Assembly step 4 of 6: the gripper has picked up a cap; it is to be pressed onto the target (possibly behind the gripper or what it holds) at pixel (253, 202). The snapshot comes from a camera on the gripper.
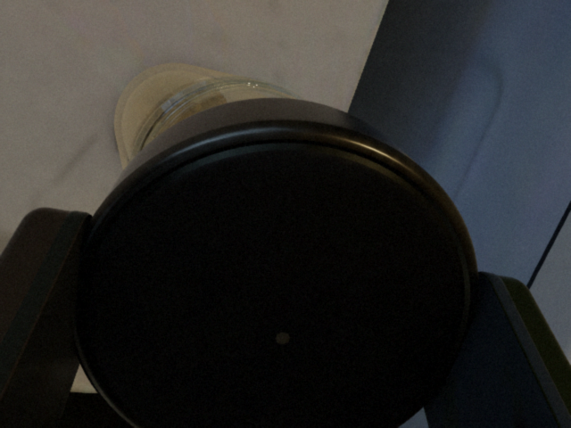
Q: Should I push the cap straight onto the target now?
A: Not yet. Tilt the cap's back end 16° to the right and 3° toward the top of the picture, pivoting on its leading end. Shift the cap 6.2 mm to the right. Then guide it straight on.
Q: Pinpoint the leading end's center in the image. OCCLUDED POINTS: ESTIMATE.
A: (273, 267)
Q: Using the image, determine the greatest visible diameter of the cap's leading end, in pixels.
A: 341 px
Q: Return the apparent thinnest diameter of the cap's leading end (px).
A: 297 px
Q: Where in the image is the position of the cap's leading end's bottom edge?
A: (274, 396)
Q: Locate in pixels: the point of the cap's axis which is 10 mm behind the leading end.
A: (279, 306)
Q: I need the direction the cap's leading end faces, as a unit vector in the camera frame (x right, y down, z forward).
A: [-0.10, -0.40, 0.91]
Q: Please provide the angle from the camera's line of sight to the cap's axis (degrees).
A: 30°
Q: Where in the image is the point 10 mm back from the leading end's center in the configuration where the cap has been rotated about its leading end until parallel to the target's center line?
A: (300, 300)
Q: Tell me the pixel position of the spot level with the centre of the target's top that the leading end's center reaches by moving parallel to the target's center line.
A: (224, 206)
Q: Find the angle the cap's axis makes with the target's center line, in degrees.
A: 16°
